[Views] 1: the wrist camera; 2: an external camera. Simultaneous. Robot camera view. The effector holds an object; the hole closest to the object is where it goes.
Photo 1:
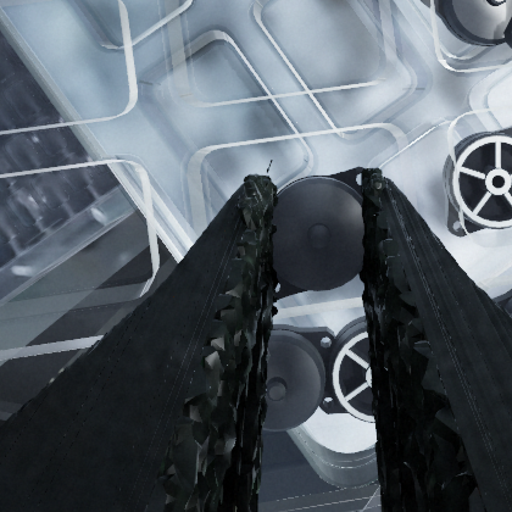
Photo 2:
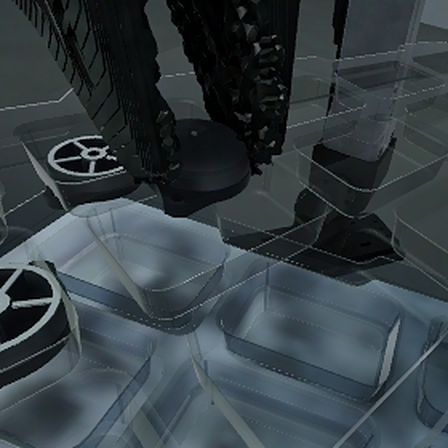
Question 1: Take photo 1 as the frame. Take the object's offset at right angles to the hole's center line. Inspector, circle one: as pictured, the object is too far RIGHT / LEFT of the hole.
Right

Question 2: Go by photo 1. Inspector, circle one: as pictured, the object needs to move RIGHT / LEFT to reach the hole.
Left

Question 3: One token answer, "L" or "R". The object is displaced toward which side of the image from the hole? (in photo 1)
R

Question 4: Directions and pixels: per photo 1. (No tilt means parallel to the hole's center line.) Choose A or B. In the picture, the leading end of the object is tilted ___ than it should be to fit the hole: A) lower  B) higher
A

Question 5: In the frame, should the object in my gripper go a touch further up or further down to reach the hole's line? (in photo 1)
up
